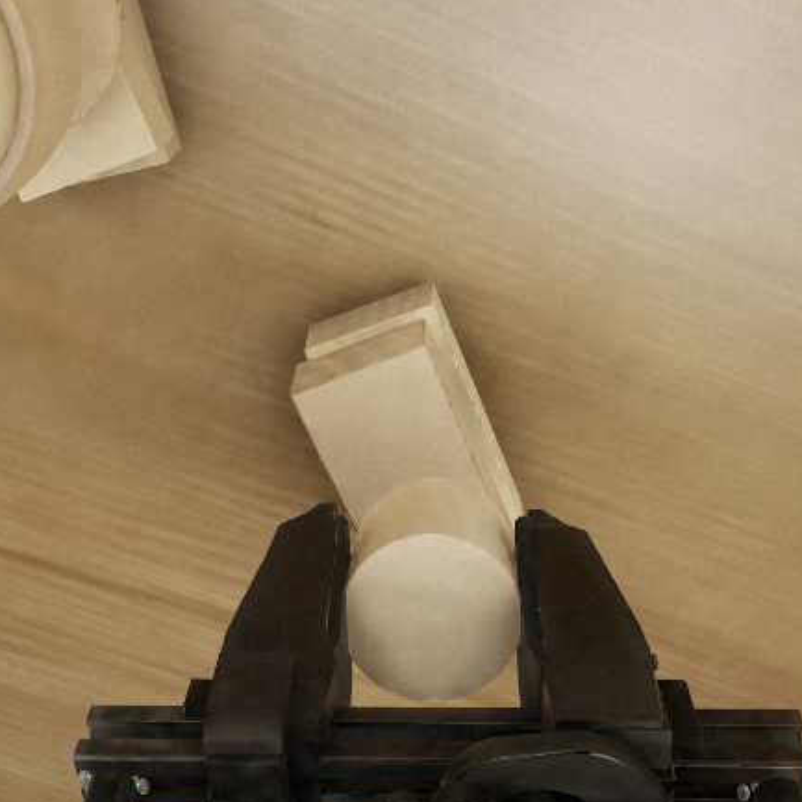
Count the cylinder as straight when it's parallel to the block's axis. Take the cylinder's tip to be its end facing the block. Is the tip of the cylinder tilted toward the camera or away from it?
away
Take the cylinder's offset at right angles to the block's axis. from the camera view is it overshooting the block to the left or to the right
to the right
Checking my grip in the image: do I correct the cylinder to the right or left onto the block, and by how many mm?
Left, 4.2 mm
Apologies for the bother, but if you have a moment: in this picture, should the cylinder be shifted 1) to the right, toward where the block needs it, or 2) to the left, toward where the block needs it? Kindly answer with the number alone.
2
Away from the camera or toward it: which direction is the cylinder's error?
Toward the camera.
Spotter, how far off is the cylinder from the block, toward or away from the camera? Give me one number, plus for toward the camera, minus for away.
+2.7 mm
